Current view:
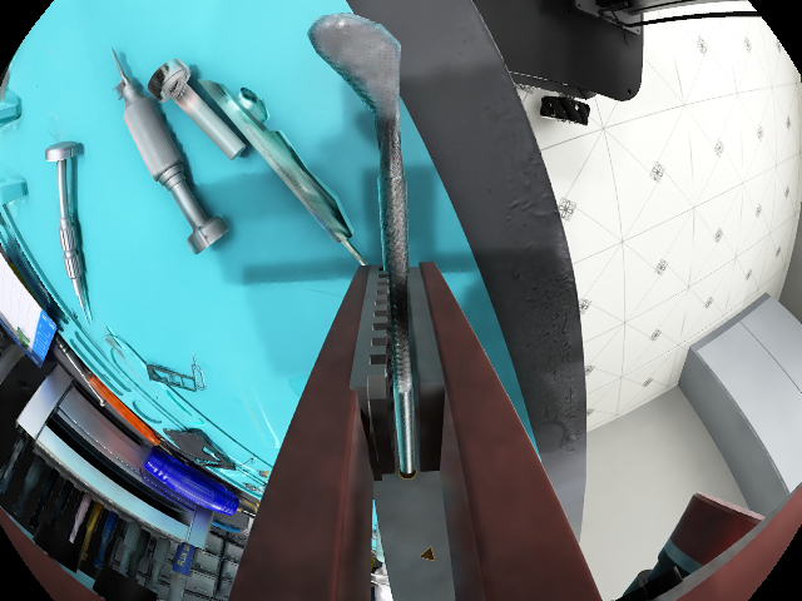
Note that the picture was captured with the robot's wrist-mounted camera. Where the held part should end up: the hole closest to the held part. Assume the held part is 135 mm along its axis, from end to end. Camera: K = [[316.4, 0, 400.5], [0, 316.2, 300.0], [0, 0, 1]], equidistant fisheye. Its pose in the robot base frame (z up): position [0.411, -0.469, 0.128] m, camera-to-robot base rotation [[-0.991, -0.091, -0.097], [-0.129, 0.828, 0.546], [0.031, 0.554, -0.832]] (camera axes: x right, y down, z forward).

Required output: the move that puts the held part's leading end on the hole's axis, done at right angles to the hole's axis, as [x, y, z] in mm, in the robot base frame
[0.0, 0.0, 0.8]

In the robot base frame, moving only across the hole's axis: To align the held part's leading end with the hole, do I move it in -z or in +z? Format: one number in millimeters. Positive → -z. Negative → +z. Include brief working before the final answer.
Move right ≈ 0.0 mm, along [-0.99, -0.15, 0.04]
Move away from the camera ≈ -0.8 mm, along [-0.04, -0.01, -1.00]
z: 0.0 × 0.04 + -0.8 × -1.0 = 0.8 mm
Answer: -0.8

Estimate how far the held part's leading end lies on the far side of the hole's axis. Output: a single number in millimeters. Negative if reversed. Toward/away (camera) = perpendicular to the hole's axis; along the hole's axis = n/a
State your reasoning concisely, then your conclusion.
Leading end at (407, 468), hole at (407, 472)
Gap along the axis ≈ 1.3 mm
Pushed straight in, it lands at (407, 470)
Its miss has a component of 1.8 px away from the camera
Scale that way ≈ 2.27 px/mm
Offset = 1.8 / 2.27 = 0.8 mm
Answer: 0.8

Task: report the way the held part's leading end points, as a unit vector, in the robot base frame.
[-0.17, 0.98, 0.07]

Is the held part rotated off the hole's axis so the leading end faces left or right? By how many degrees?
Right, 1°

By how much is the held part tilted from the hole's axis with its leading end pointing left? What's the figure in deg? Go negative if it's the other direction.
-1

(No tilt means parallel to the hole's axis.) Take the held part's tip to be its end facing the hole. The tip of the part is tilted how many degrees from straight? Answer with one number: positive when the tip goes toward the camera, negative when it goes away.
+4°

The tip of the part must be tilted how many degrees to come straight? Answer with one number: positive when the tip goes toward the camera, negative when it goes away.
-4°

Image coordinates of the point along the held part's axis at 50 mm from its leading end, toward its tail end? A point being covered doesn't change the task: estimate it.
(402, 375)

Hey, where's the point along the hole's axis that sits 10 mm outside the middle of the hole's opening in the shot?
(407, 460)

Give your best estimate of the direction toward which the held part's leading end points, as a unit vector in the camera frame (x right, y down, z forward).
[0.04, 0.87, 0.49]

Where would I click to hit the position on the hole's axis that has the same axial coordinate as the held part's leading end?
(407, 470)

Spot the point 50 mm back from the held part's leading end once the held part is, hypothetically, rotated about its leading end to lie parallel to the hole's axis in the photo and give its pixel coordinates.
(406, 384)
